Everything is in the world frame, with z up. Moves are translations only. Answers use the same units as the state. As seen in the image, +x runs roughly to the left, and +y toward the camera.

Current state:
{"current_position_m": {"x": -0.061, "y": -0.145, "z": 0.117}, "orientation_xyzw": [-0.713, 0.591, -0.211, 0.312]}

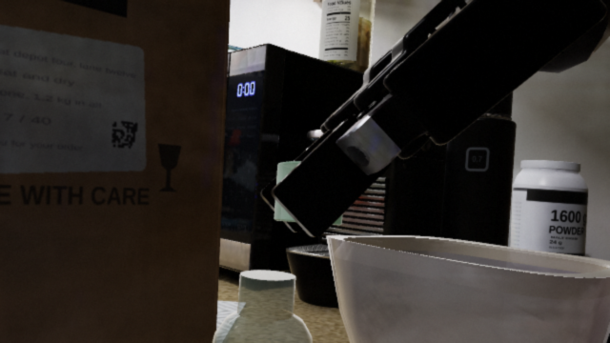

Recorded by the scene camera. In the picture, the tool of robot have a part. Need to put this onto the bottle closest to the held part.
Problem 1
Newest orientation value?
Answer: [-0.713, 0.591, -0.211, 0.312]
